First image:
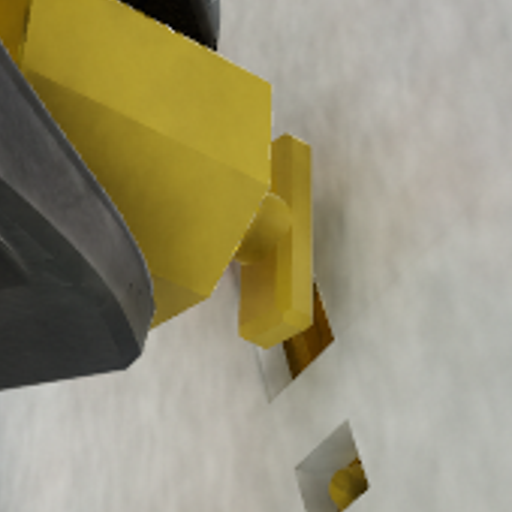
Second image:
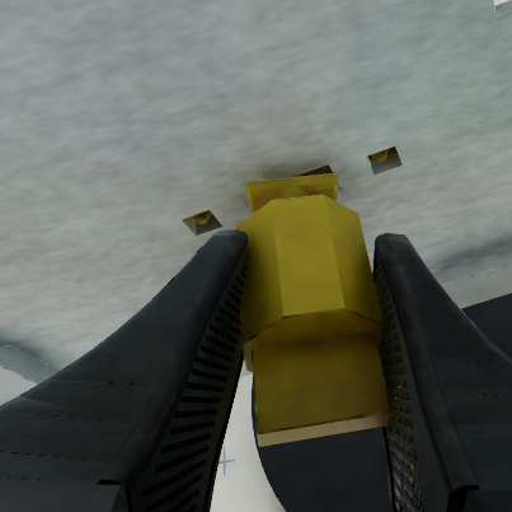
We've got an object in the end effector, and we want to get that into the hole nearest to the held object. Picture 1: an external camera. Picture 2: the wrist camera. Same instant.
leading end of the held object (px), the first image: (294, 245)
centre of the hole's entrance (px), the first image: (272, 283)
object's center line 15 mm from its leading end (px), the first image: (169, 187)
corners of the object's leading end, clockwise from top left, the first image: (271, 170), (319, 141), (319, 330), (267, 356)
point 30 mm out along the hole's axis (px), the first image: (18, 165)
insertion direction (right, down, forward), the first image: [0.74, 0.45, 0.50]
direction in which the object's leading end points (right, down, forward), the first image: [0.75, 0.44, 0.50]
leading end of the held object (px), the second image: (291, 184)
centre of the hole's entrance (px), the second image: (292, 192)
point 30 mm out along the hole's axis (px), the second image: (307, 307)
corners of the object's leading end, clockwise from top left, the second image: (245, 178), (335, 169), (334, 190), (247, 199)
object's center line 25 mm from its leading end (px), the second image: (304, 282)
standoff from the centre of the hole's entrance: 0.29 cm
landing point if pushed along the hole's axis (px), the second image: (289, 175)
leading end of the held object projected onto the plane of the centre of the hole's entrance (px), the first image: (316, 256)

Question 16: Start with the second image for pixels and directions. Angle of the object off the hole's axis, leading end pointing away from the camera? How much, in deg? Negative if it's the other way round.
-1

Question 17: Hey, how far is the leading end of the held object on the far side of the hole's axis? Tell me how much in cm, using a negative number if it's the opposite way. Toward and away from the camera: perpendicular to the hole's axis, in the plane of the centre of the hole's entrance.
-0.62

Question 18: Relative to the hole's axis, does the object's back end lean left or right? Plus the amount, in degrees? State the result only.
0°

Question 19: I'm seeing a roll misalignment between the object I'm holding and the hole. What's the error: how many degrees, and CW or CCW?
20° CW

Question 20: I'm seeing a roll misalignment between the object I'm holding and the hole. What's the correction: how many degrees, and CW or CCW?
20° CCW

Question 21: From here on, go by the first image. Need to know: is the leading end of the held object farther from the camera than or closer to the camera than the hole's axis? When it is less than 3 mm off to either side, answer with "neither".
closer
